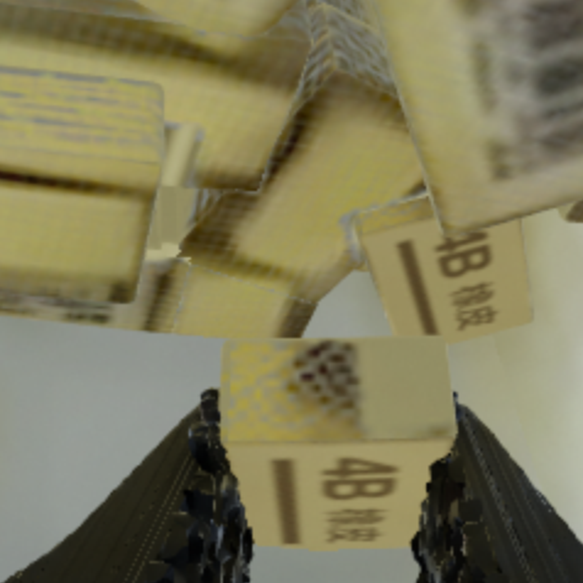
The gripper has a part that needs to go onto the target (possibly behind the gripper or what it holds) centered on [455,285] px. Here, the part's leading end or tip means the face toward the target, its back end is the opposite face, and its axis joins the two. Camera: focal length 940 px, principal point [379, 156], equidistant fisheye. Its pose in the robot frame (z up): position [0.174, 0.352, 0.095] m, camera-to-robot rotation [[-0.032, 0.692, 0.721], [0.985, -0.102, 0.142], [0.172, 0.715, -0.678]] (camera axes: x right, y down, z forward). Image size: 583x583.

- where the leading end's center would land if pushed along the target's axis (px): [315, 304]

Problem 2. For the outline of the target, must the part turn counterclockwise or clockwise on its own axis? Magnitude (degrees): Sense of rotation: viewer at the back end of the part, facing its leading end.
counterclockwise, 14°

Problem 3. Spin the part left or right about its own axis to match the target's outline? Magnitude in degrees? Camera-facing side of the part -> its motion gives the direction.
left, 14°

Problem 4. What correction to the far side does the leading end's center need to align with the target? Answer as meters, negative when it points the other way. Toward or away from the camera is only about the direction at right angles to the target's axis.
0.0022
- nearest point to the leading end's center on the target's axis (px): [483, 386]

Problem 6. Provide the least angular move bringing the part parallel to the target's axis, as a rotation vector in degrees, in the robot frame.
[-6, -2, 0]

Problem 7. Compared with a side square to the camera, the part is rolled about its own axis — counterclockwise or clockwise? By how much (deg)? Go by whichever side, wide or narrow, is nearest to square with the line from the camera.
clockwise, 1°

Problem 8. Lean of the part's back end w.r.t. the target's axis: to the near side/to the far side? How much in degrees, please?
far side, 1°
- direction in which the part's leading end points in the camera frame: [-0.06, -0.75, 0.66]

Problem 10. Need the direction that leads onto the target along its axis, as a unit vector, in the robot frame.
[0.00, 0.00, -1.00]

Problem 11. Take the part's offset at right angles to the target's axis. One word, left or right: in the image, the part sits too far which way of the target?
left

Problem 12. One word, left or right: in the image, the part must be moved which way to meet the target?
right
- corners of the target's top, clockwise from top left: [353, 235], [521, 190], [537, 324], [400, 361]
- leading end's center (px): [333, 409]
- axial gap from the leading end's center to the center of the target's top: 0.0139 m
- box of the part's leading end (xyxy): [220, 329, 447, 468]

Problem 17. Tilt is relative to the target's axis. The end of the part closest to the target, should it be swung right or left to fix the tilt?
It should be swung left.
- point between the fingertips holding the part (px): [335, 441]
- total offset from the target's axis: 0.0165 m
